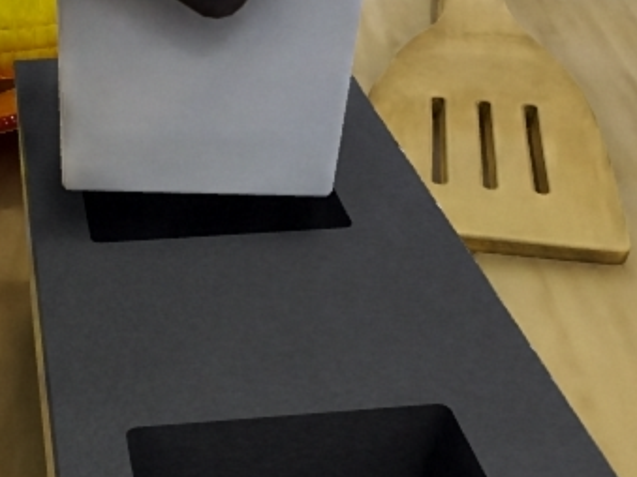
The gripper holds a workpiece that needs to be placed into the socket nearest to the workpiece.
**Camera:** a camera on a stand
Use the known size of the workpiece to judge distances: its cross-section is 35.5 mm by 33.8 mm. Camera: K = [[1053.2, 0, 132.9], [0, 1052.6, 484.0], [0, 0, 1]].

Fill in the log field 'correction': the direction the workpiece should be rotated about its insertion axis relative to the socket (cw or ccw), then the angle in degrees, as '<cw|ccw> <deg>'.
ccw 8

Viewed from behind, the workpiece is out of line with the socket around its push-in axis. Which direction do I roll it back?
Counterclockwise

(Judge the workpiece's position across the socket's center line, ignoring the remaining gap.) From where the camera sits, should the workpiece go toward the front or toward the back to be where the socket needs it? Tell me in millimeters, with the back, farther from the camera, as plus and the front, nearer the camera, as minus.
+1.0 mm

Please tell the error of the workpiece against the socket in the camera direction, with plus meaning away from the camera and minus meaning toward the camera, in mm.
-1.0 mm

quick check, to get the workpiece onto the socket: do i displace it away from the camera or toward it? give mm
away from the camera, 1.0 mm

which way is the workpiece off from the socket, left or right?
left

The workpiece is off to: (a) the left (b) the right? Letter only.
a

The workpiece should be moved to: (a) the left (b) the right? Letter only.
b
